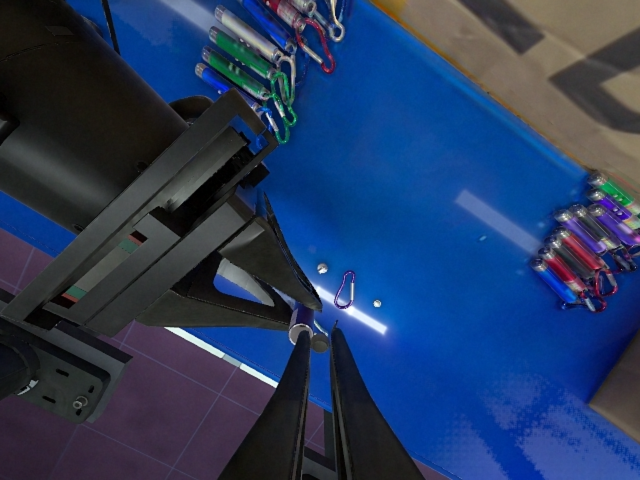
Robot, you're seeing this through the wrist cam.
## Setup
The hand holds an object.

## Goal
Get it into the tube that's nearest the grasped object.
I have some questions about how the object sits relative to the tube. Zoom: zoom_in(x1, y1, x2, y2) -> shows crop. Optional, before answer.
zoom_in(270, 260, 380, 370)
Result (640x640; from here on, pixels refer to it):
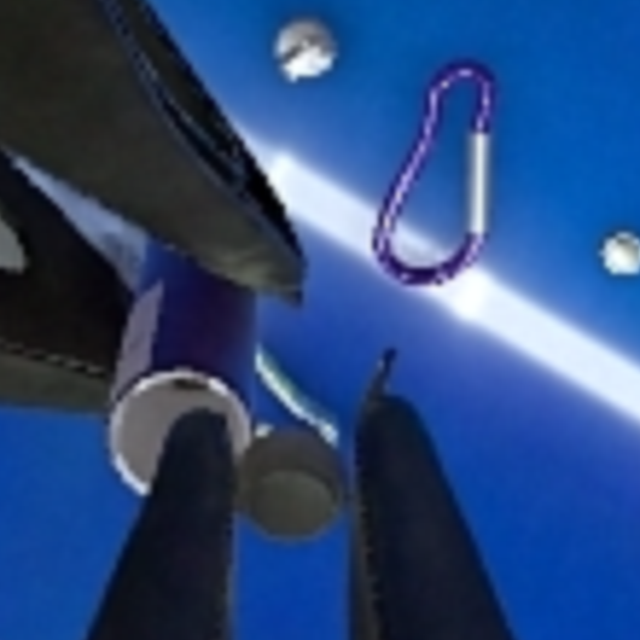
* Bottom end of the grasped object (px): (291, 470)
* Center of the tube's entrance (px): (180, 436)
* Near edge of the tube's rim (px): (183, 378)
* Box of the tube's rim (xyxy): [117, 378, 242, 494]
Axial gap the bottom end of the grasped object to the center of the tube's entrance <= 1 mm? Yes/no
No
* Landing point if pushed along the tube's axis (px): (290, 410)
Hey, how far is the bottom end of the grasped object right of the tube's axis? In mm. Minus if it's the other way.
+9
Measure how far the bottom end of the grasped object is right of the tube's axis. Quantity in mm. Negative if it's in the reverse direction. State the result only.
+9
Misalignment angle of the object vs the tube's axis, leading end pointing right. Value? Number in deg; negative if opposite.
0
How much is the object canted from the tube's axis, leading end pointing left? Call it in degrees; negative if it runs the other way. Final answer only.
0
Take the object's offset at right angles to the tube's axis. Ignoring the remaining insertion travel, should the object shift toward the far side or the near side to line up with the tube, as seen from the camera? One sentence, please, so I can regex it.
It should shift toward the far side.
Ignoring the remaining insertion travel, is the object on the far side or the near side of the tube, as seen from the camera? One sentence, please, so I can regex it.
It is on the near side.
